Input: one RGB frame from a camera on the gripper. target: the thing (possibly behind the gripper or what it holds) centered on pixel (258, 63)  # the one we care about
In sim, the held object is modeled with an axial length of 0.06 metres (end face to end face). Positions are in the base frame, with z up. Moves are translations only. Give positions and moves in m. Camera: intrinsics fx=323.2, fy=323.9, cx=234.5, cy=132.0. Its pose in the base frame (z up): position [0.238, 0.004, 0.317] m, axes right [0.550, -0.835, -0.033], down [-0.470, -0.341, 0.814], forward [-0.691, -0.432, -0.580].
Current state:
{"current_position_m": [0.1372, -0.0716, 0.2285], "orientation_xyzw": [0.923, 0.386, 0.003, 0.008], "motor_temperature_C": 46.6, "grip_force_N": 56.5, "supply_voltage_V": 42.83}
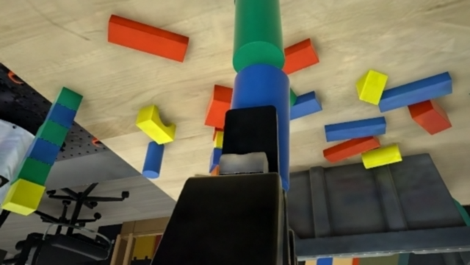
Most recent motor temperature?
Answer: 46.6 C
